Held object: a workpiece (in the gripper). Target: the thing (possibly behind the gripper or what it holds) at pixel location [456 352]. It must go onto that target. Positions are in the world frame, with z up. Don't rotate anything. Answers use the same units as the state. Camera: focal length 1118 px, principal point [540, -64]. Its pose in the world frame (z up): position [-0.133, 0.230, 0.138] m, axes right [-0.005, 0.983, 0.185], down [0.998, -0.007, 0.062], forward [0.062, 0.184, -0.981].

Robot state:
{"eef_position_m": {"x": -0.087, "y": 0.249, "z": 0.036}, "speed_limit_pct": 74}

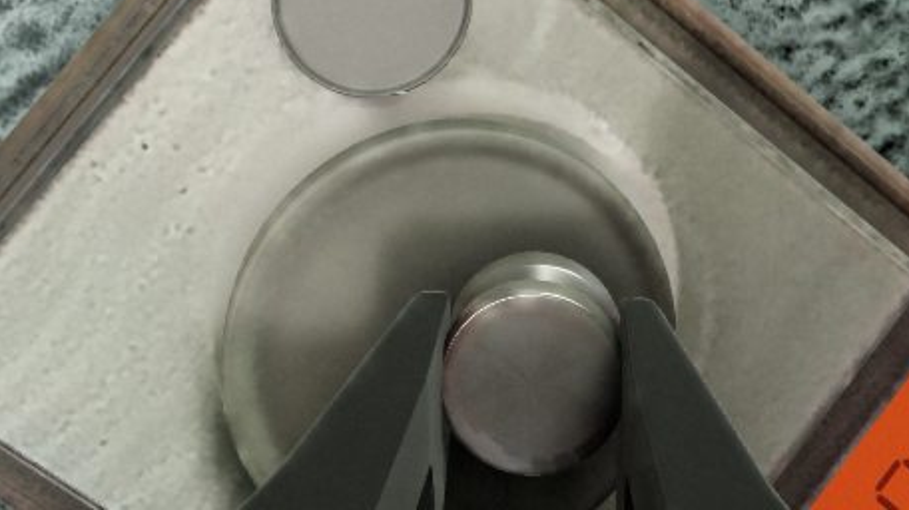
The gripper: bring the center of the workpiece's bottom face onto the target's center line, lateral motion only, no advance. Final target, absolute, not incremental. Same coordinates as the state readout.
{"x": -0.084, "y": 0.242, "z": 0.036}
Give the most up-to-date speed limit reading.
74%
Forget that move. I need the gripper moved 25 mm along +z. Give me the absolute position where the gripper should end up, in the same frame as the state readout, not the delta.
{"x": -0.087, "y": 0.249, "z": 0.061}
